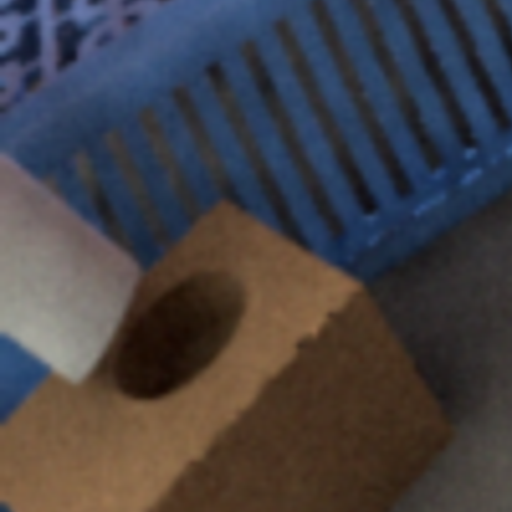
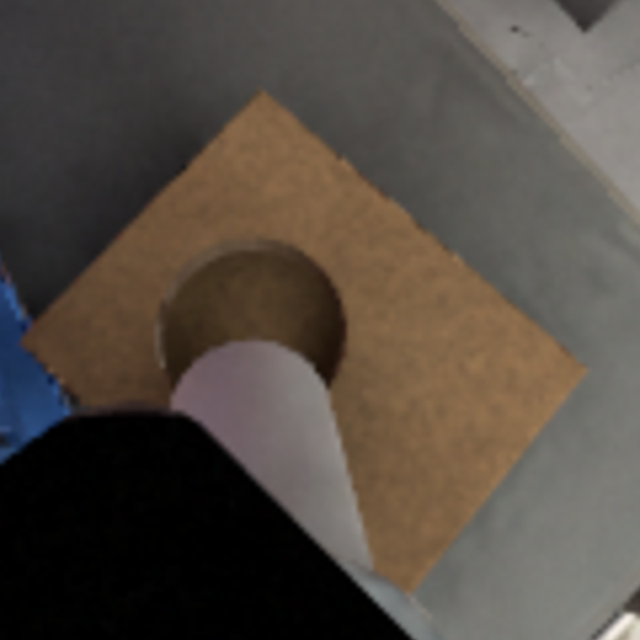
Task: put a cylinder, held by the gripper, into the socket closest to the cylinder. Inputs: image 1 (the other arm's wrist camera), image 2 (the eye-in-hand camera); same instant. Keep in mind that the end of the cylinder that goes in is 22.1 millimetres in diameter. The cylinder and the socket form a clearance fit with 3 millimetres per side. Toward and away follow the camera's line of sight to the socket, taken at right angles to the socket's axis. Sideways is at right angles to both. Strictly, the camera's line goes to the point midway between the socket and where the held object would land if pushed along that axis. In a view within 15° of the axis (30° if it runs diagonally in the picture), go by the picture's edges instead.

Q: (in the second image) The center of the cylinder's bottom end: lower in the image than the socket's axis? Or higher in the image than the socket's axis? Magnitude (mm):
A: Lower, 12.5 mm

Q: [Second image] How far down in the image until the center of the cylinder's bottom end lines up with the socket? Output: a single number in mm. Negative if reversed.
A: -12.5

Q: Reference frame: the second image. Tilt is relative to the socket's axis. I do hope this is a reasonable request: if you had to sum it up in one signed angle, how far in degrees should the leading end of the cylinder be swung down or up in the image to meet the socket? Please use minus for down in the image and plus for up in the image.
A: -24°

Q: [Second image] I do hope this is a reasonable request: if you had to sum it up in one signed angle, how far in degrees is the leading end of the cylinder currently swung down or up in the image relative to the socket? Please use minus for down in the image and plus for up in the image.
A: +24°
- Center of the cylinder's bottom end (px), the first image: (106, 323)
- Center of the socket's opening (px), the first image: (179, 333)
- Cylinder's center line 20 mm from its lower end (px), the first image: (13, 252)
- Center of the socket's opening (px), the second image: (251, 330)
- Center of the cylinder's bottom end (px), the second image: (250, 415)
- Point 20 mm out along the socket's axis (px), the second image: (250, 311)
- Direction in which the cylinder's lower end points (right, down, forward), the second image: [-0.06, -0.14, 0.99]
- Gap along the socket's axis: 6.0 mm
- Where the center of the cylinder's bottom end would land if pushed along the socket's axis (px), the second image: (250, 417)
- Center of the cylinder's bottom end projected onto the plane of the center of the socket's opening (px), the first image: (125, 350)

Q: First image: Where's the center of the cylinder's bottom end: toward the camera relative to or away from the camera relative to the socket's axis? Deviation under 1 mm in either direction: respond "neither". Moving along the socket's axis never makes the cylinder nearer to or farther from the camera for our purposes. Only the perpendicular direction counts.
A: Away

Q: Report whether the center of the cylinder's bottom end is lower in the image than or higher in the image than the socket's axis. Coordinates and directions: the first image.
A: Lower
